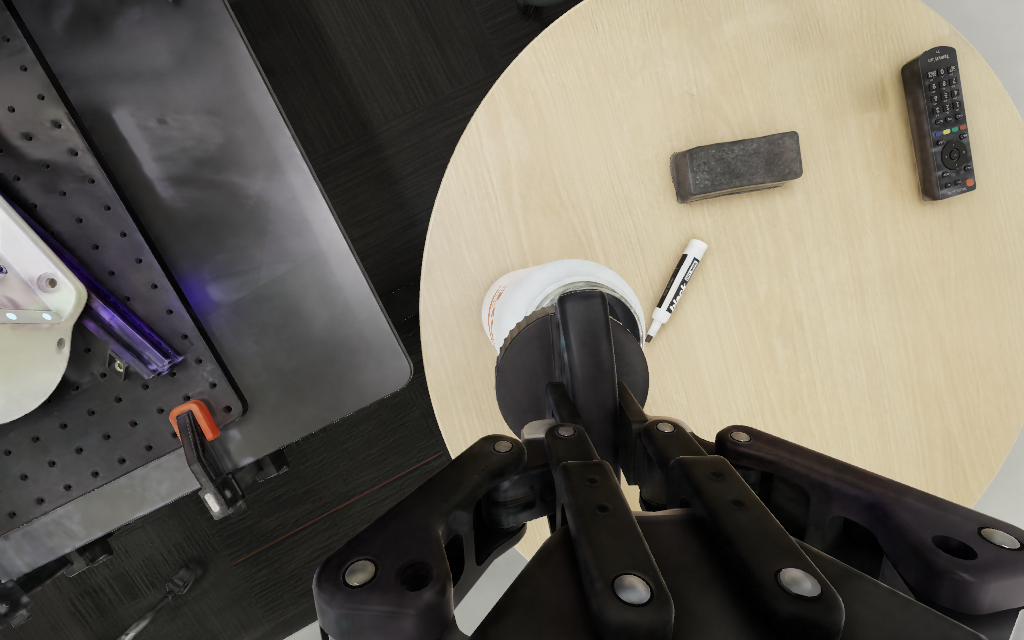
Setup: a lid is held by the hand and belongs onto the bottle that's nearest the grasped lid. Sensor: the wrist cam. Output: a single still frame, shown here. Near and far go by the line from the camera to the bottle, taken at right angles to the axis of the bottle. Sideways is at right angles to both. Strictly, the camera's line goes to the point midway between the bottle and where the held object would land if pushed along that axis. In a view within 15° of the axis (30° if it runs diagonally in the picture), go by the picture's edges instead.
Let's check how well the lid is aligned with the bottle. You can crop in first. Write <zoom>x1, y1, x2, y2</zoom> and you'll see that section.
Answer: <zoom>420, 200, 720, 500</zoom>
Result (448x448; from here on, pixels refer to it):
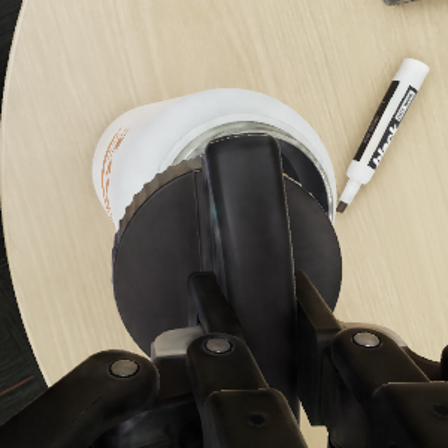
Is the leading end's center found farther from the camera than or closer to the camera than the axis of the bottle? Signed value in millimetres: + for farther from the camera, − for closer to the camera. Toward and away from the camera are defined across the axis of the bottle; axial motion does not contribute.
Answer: -9
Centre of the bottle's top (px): [255, 212]
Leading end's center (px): [216, 256]
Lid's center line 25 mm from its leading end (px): [231, 282]
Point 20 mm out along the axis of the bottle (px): [274, 220]
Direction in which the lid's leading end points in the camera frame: [-0.04, -0.18, 0.98]
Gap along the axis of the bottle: 16 mm
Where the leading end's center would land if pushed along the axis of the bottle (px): [205, 246]
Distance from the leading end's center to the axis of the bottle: 21 mm
